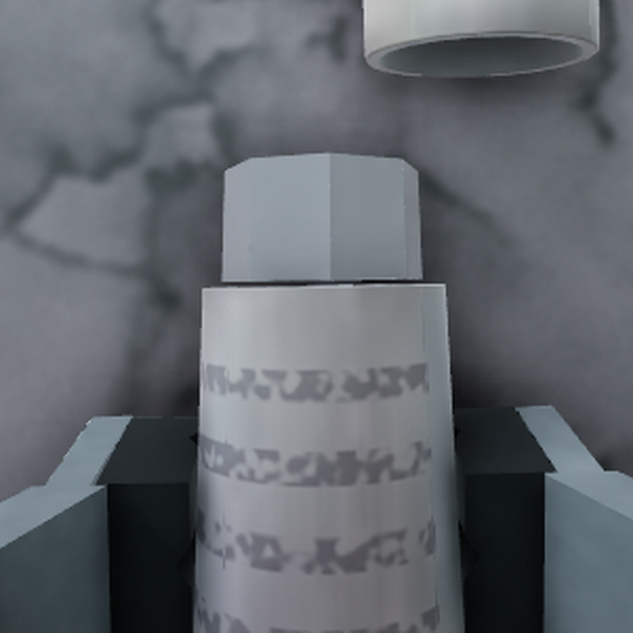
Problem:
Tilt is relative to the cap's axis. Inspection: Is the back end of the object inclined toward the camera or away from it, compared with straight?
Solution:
The back end is inclined 8° toward the camera.

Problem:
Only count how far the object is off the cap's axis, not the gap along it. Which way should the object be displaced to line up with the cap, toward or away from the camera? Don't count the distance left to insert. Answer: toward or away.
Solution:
away

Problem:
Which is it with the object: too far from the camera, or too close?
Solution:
Too close to the camera, 3.1 mm.

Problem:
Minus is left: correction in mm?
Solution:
19.8 mm

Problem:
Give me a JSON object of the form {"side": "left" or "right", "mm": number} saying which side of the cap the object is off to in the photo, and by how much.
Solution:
{"side": "left", "mm": 19.8}
